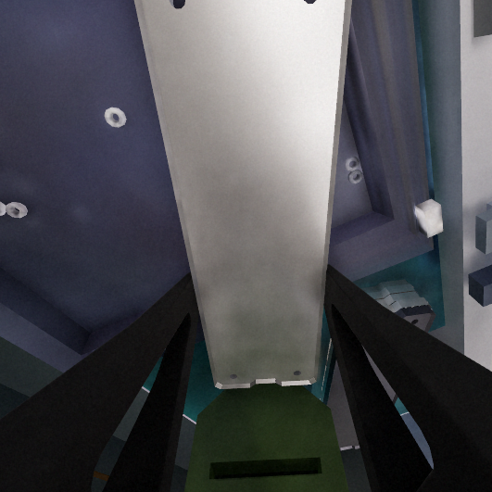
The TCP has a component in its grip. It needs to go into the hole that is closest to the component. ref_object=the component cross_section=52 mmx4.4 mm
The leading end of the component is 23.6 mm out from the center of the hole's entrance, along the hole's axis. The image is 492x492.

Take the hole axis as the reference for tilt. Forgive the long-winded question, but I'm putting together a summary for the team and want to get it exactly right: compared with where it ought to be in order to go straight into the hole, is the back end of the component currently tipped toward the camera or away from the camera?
Away
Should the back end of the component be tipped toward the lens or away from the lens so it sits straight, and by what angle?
Toward the lens, 3°
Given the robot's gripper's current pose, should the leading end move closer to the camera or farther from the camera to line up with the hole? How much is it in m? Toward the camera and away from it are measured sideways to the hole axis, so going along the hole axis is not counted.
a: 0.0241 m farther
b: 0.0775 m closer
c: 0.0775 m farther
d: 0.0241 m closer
d
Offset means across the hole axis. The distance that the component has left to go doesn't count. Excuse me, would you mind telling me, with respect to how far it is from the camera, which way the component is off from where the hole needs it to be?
Too far from the camera
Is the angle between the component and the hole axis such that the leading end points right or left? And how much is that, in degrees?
0°
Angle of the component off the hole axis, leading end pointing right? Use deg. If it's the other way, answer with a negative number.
0
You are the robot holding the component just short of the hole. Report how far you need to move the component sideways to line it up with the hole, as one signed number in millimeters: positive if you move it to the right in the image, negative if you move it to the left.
-2.4 mm
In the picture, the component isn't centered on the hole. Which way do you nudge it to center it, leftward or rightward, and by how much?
Leftward, 2.4 mm
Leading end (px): (265, 382)
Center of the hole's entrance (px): (265, 468)
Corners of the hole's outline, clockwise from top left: (210, 462), (320, 457), (322, 473), (208, 479)
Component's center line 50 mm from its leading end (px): (261, 313)
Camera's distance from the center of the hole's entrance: 17.0 cm
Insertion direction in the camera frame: [0.03, 0.89, 0.46]
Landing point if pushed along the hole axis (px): (266, 404)
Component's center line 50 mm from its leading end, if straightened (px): (263, 318)
